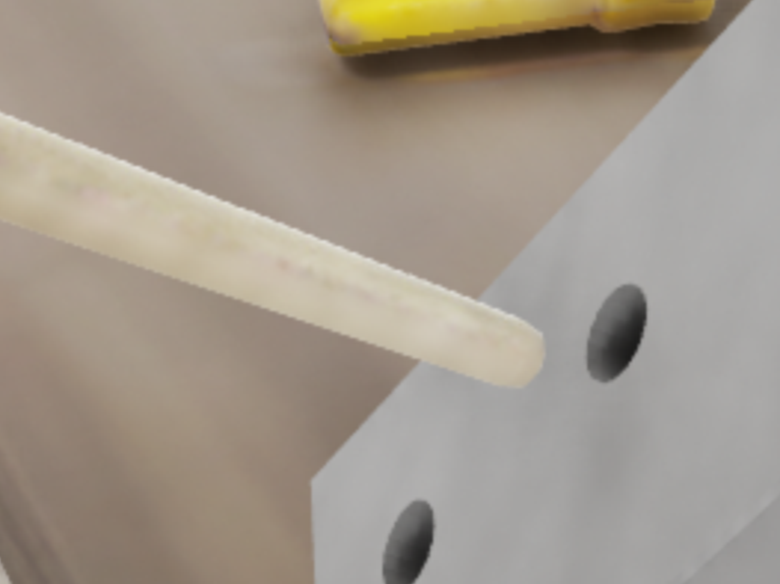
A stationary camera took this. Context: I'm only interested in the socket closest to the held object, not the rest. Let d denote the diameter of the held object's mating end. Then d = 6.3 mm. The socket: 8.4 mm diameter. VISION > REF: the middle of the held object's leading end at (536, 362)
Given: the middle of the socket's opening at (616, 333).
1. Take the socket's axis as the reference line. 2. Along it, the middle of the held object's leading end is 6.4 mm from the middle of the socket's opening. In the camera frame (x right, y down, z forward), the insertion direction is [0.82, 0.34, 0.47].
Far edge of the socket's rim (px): (592, 324)
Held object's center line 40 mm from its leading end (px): (76, 193)
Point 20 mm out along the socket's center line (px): (404, 253)
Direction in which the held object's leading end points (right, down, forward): [0.82, 0.34, 0.46]
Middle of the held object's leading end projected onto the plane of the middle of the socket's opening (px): (602, 386)
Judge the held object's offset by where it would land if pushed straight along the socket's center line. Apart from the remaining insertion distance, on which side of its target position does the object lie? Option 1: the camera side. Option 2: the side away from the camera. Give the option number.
1
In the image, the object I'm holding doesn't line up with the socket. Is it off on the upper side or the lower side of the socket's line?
lower
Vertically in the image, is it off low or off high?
Low
